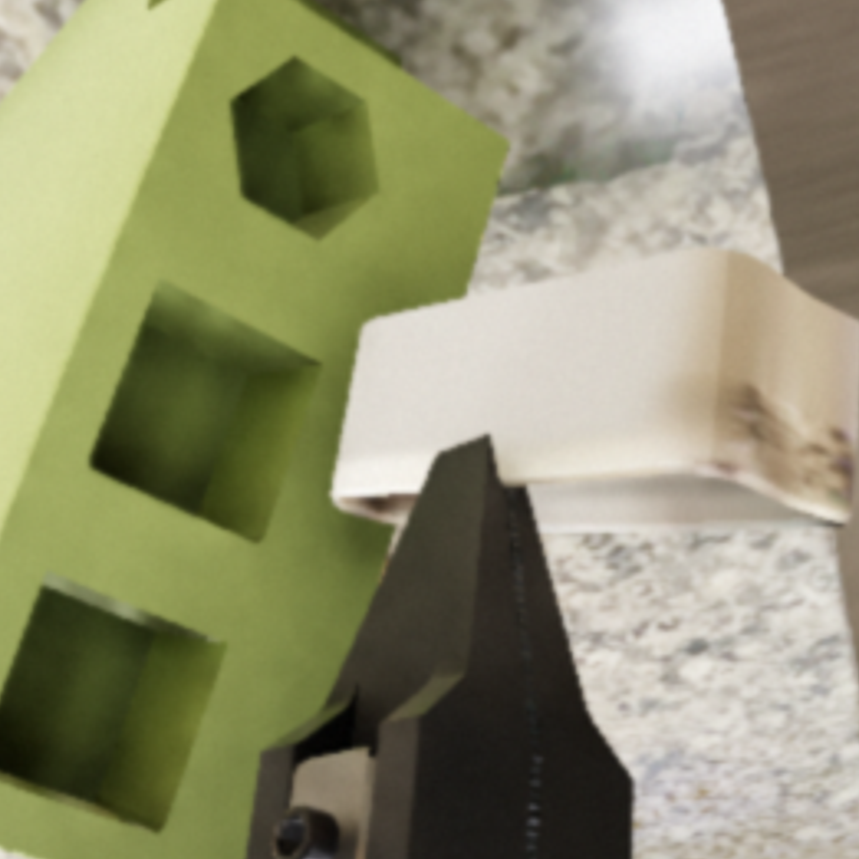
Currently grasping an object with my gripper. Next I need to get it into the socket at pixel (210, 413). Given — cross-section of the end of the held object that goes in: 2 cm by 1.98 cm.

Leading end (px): (370, 431)
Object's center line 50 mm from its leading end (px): (740, 397)
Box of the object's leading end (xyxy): [323, 337, 413, 524]
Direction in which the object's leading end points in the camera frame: [-0.66, 0.23, 0.72]
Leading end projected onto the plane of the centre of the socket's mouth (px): (326, 435)
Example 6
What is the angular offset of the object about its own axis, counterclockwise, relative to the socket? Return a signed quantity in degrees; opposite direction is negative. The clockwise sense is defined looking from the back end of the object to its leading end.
+7
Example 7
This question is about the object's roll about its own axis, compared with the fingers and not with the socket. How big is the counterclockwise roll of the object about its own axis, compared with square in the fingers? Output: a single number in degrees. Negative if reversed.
+8
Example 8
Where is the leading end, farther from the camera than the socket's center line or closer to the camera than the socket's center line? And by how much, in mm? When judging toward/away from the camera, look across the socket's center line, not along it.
Farther, 15 mm
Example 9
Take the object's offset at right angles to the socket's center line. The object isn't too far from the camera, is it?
Yes, it is.
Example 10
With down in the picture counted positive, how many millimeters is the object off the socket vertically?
4 mm
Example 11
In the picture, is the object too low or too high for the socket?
It's too low in the picture.
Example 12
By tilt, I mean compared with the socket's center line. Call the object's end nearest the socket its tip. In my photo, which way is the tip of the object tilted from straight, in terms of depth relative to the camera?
Toward the camera
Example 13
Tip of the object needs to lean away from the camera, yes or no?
Yes
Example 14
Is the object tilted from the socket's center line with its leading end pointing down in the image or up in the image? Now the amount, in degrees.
Up, 1 degree
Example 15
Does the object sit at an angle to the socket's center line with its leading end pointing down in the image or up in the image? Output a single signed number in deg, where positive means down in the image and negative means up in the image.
-1
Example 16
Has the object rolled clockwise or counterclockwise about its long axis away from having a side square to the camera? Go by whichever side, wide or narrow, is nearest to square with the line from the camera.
Clockwise
